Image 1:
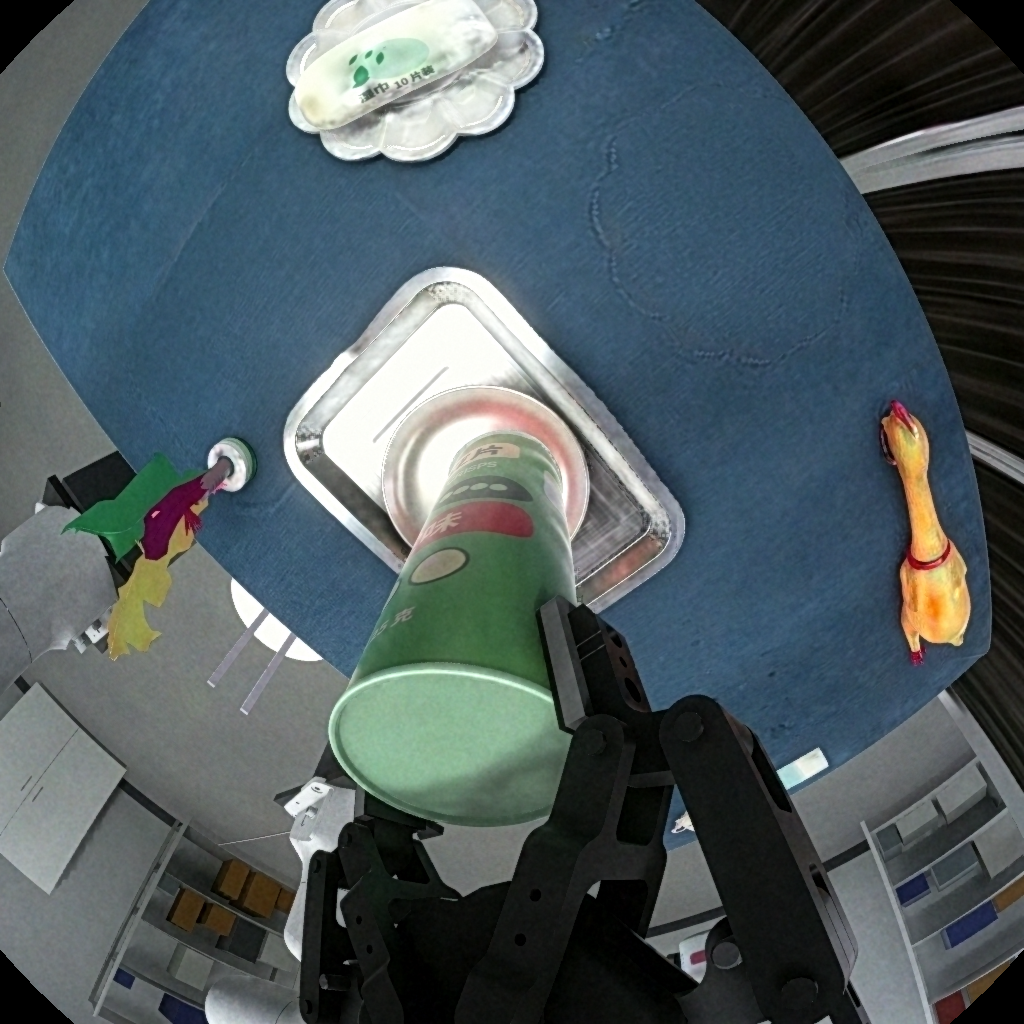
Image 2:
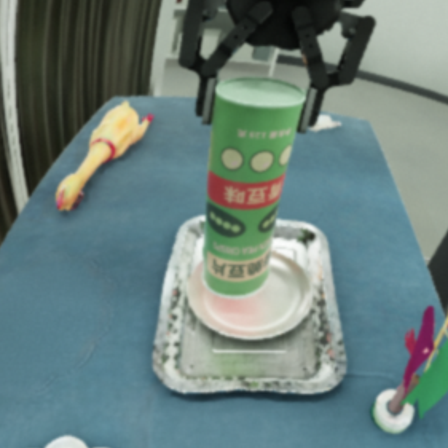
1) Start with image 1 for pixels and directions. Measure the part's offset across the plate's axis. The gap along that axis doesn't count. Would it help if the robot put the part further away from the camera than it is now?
Yes
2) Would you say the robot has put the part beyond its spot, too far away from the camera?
No
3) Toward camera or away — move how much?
12.8 mm away from the camera.
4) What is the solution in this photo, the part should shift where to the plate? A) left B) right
A
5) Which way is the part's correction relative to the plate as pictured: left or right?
Left
